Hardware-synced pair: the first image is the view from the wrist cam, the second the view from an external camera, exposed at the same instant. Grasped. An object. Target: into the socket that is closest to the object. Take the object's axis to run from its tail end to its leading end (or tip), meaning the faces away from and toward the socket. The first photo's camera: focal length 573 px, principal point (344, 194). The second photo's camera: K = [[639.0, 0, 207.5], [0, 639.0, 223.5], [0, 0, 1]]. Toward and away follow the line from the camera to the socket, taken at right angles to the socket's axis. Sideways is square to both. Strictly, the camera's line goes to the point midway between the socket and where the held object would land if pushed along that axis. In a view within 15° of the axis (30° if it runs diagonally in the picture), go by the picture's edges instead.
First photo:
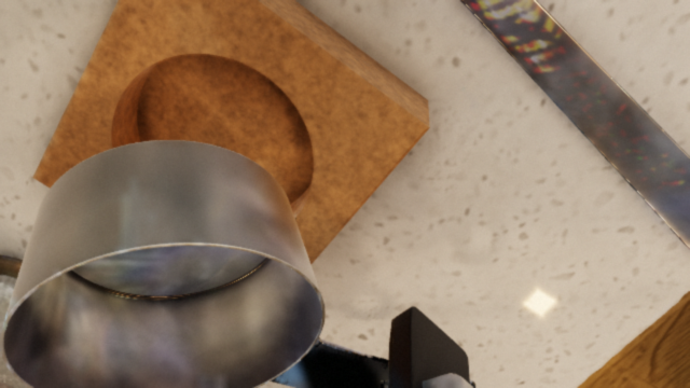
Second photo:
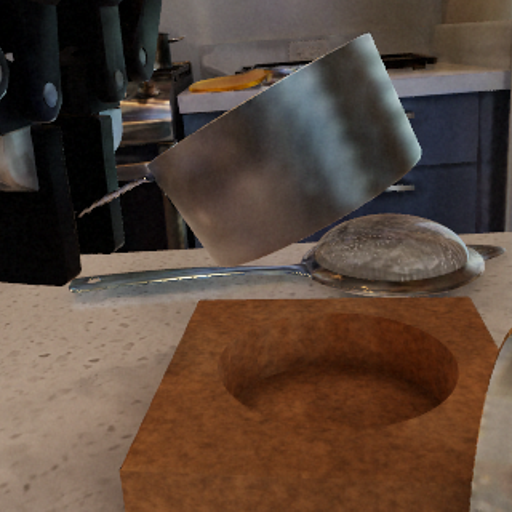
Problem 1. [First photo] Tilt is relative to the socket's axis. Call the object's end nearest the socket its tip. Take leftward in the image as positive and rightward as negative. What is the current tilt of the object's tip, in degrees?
26.9°

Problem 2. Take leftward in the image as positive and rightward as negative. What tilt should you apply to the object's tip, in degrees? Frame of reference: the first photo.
-26.9°

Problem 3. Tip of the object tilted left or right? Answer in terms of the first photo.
Left

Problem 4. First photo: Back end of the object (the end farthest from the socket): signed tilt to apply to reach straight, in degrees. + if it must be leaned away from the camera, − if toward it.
-3.7°

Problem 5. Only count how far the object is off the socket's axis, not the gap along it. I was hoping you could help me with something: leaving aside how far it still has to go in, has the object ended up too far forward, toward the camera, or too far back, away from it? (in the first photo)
forward

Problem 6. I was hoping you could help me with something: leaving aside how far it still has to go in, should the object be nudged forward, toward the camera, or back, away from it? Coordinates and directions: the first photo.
back

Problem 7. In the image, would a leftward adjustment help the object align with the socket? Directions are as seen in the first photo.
Yes
